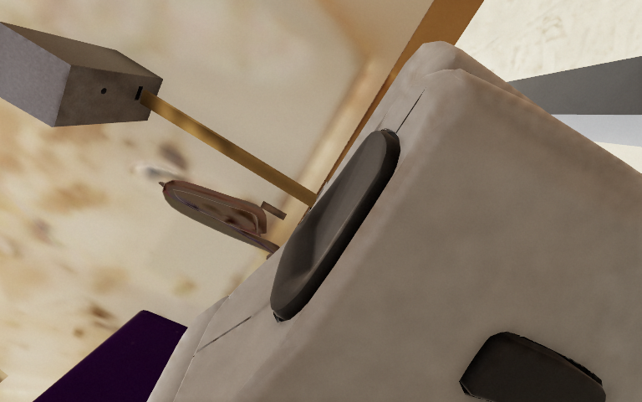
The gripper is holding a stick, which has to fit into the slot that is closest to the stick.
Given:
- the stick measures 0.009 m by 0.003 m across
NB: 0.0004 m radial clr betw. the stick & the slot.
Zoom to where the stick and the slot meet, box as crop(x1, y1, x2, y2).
crop(110, 40, 210, 140)
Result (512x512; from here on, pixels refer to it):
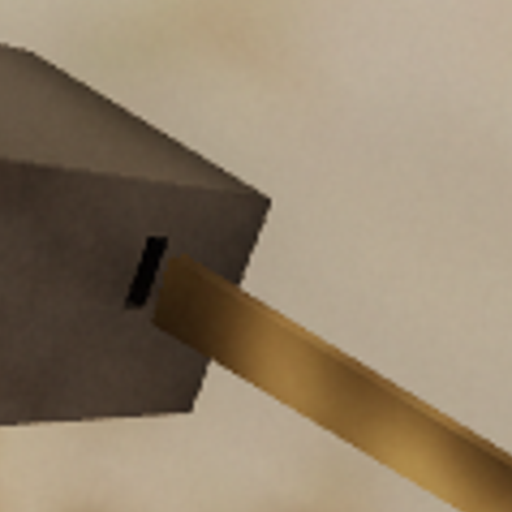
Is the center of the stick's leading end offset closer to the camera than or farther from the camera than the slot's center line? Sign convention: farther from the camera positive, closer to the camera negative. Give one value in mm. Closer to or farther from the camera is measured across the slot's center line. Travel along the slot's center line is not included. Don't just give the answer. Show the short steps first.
Leading end at [169, 289], slot at [146, 273]
Gap along the axis ≈ 5.1 mm
Pushed straight in, it lands at [131, 266]
Its miss has a component of 16.2 px closer to the camera
Scale that way ≈ 5.1 px/mm
Offset = 16.2 / 5.1 = 3.2 mm
=> -3.2
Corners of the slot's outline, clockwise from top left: [148, 236], [168, 238], [143, 309], [123, 308]
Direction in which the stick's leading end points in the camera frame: [-0.85, -0.52, -0.08]
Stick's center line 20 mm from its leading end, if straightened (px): [314, 377]
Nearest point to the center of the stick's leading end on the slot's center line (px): [183, 295]
